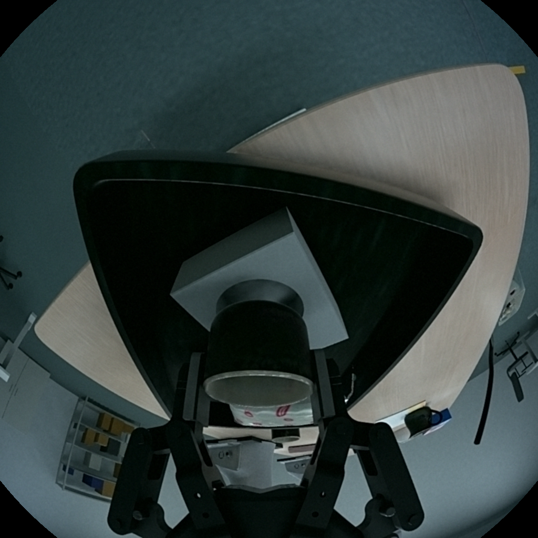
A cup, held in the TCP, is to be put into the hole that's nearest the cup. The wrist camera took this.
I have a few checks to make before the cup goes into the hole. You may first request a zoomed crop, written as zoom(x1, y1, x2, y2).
zoom(120, 210, 340, 430)
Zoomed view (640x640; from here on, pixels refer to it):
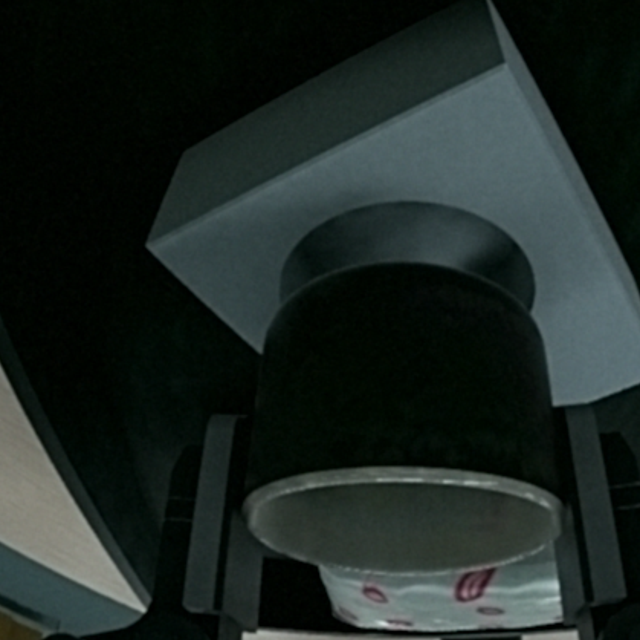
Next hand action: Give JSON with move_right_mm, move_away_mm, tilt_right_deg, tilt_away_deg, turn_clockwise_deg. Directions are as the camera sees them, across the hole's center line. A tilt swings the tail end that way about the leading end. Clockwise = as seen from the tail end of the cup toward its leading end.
{"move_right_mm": 0.8, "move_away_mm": 2.9, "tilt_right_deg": 2, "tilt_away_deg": -5, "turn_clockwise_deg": 0}
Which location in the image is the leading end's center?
(404, 335)
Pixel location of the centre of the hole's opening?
(407, 301)
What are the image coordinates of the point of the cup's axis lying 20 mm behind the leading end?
(403, 419)
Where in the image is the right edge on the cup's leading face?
(527, 334)
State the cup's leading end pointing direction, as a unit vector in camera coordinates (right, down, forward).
[-0.01, -0.67, 0.74]
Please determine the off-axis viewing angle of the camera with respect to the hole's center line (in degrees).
47.3
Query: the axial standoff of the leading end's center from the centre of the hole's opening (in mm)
12
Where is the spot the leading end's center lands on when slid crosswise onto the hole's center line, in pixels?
(408, 343)
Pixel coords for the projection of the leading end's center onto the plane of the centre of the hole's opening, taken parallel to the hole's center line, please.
(403, 293)
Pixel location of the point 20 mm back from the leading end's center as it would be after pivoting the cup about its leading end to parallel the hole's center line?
(406, 414)
